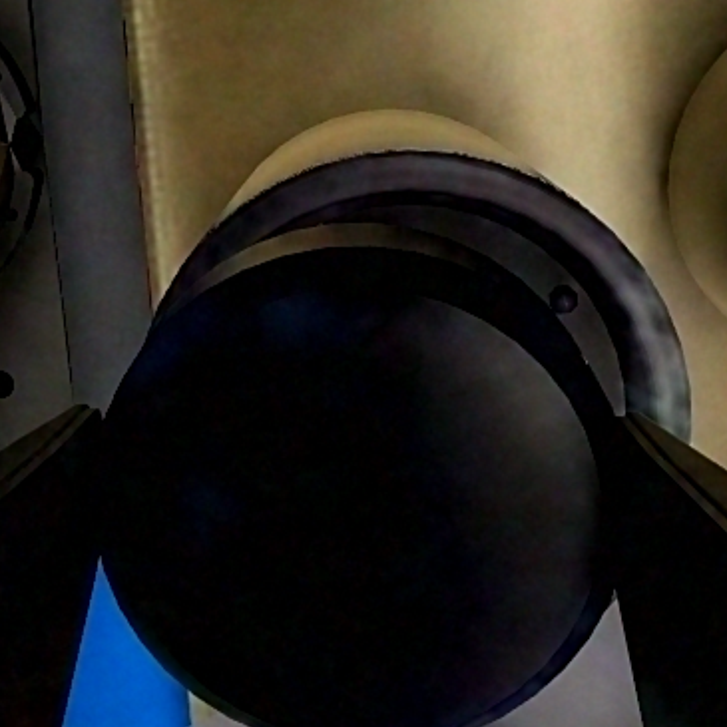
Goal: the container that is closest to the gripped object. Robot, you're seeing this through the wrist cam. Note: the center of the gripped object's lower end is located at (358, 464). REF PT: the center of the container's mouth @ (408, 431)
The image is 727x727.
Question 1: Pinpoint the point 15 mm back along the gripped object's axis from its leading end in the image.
(357, 513)
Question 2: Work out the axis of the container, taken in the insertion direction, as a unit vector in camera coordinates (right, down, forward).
[0.06, -0.19, 0.98]
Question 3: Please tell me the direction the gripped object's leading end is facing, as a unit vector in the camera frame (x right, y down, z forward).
[0.07, -0.22, 0.97]
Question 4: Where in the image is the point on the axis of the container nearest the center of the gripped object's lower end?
(413, 464)
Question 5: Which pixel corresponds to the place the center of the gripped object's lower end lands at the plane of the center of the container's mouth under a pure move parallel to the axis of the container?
(358, 431)
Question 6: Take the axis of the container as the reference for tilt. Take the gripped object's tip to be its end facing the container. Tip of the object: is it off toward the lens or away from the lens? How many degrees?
Toward the lens, 2°
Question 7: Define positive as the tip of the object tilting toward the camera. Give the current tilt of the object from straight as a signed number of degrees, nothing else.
2
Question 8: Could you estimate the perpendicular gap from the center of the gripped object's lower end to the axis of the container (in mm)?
6.5 mm
